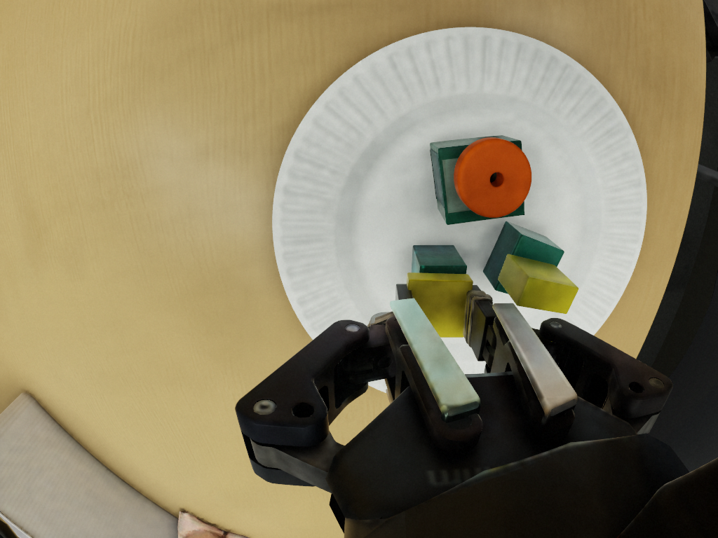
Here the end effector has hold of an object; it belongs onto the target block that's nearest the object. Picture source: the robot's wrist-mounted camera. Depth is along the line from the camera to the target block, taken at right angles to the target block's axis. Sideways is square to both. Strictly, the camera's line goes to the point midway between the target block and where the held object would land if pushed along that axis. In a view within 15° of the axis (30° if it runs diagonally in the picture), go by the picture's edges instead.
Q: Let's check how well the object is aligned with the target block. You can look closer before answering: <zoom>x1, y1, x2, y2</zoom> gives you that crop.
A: <zoom>380, 250, 510, 380</zoom>
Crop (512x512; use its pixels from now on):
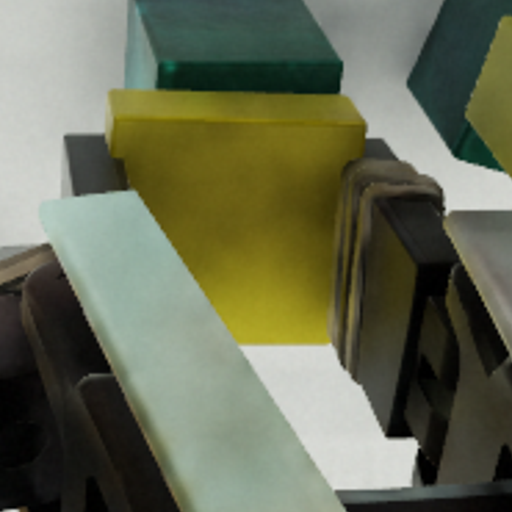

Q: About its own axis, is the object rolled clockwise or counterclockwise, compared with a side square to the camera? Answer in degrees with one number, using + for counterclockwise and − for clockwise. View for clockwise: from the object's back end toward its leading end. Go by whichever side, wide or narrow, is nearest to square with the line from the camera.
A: -24

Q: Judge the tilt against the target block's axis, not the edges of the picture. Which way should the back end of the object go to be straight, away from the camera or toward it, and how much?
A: Away from the camera, 5 degrees.

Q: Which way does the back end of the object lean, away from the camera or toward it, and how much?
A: Toward the camera, 5 degrees.

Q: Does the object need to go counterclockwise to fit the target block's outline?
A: Yes

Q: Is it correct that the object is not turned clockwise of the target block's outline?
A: No

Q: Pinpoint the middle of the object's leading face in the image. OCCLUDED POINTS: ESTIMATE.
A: x=218, y=203

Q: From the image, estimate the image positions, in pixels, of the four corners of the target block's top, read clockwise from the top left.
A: x=157, y=63, x=347, y=61, x=314, y=295, x=140, y=301

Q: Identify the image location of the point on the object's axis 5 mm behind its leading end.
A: x=224, y=221

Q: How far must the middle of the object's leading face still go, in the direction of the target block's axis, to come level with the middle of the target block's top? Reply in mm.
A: 3 mm

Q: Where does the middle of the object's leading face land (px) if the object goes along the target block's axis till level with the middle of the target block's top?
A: x=214, y=192

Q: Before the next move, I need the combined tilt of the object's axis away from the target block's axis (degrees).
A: 5°
